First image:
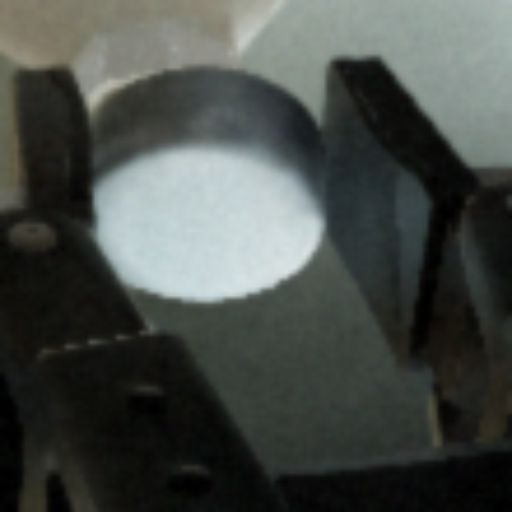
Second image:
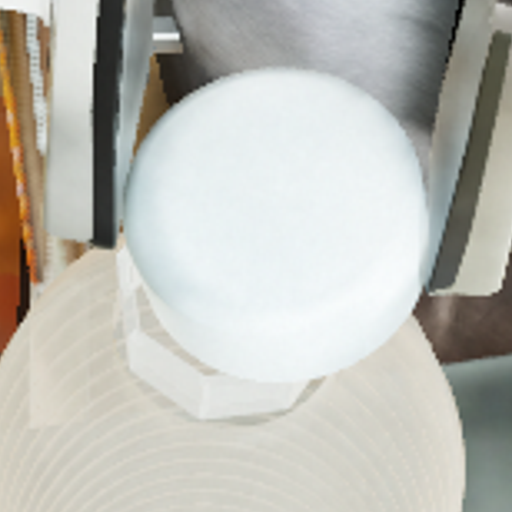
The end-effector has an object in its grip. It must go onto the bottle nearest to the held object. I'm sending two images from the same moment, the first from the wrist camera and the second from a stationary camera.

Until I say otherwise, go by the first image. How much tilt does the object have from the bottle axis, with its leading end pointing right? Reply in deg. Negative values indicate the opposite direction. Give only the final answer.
11

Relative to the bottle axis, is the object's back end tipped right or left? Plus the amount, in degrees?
left, 11°

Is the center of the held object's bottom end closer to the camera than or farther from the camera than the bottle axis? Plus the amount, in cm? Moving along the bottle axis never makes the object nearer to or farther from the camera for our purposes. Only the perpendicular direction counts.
closer, 0.09 cm

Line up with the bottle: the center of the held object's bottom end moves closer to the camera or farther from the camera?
farther

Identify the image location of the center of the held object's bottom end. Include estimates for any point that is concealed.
(204, 151)

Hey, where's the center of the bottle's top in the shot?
(156, 136)

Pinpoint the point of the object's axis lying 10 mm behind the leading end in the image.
(199, 211)

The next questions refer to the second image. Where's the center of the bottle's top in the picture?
(229, 281)

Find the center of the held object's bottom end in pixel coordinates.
(284, 249)

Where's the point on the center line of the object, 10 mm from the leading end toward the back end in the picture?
(271, 203)

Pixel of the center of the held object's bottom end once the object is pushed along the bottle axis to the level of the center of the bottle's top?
(281, 269)

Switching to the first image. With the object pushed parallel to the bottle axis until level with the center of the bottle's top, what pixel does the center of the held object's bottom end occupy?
(199, 123)
